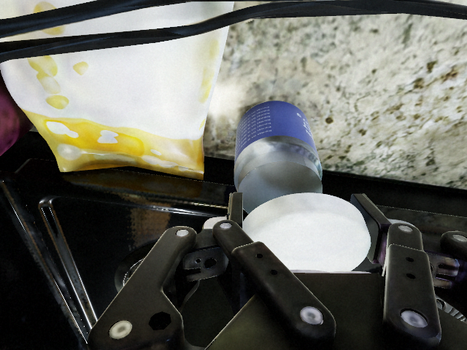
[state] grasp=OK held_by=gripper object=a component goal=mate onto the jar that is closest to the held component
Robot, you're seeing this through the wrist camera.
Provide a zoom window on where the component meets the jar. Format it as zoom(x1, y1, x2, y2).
zoom(230, 50, 450, 270)
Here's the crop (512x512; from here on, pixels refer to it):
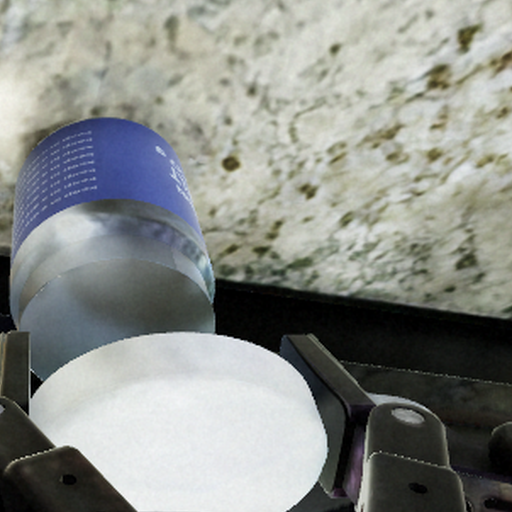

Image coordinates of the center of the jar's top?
[115, 337]

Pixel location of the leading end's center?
[163, 432]

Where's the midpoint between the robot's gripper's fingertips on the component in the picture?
[147, 359]

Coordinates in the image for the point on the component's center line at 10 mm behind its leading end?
[170, 470]

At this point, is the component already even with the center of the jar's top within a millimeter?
No

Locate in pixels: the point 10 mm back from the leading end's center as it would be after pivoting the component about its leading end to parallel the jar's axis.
[170, 470]

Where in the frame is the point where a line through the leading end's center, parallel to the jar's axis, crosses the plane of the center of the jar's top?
[139, 305]

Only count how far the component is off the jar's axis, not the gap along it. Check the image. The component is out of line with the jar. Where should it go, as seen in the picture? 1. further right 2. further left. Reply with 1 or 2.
2

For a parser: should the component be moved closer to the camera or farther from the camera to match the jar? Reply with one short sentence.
It should be moved farther from the camera.

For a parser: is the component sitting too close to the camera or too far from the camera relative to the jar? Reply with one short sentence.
It is too close to the camera.
